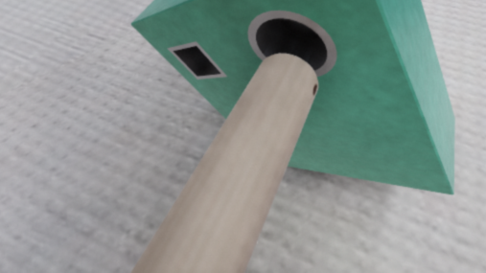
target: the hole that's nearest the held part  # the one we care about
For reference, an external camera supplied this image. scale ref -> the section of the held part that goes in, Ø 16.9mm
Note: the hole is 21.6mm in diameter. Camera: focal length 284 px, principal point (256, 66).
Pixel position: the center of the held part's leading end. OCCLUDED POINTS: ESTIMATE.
(290, 73)
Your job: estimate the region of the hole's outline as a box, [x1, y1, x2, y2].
[255, 18, 327, 72]
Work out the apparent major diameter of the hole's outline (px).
75 px
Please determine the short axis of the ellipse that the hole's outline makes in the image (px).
48 px
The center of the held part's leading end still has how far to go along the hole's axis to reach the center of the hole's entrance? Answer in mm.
7 mm
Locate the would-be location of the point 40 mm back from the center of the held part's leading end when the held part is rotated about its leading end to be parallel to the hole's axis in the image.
(224, 221)
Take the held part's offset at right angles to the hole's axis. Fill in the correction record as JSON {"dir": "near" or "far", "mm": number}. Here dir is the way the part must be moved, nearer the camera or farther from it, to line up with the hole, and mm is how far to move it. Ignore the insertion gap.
{"dir": "near", "mm": 1}
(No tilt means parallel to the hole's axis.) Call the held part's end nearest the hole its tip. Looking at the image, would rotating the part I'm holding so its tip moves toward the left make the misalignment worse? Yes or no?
No
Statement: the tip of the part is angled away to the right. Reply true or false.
true
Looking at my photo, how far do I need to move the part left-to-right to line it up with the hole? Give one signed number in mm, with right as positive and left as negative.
-3 mm
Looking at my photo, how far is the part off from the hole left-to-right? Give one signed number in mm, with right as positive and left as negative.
+3 mm
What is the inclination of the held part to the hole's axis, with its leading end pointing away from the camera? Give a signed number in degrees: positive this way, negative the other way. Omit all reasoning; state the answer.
5
